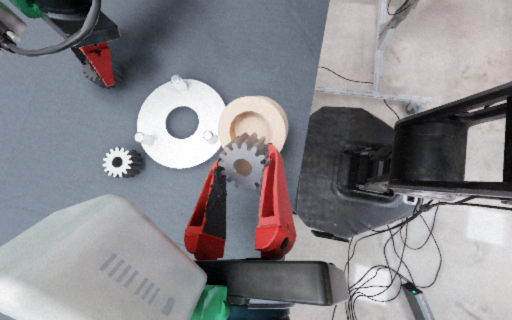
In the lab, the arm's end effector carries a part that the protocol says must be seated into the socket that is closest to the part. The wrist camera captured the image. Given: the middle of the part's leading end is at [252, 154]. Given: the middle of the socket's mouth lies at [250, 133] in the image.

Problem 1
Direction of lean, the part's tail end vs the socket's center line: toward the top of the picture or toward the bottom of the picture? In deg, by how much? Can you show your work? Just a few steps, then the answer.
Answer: Leading end at [252, 154]
20 mm back along its center line: [245, 164]
If it were straight, that would be at [246, 162]
The difference has a component of 2.3 px toward the bottom of the picture
At about 1.17 px/mm, that's 2.3 / 1.17 = 2.0 mm
Its tail end leans asin(2.0 / 20) = 6° that way, so its leading end points toward the top of the picture
So: down, 6 deg
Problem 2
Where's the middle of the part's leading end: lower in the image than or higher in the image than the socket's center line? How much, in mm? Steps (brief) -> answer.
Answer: Leading end at [252, 154], socket at [250, 133]
Gap along the axis ≈ 24.5 mm
Pushed straight in, it lands at [259, 147]
Its miss has a component of 13.1 px toward the bottom of the picture
Scale that way ≈ 0.97 px/mm
Offset = 13.1 / 0.97 = 13.5 mm
So: lower, 13.5 mm
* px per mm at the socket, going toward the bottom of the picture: 1.0
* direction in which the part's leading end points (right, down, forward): [0.30, -0.42, 0.86]
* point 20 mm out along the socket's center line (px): [244, 138]
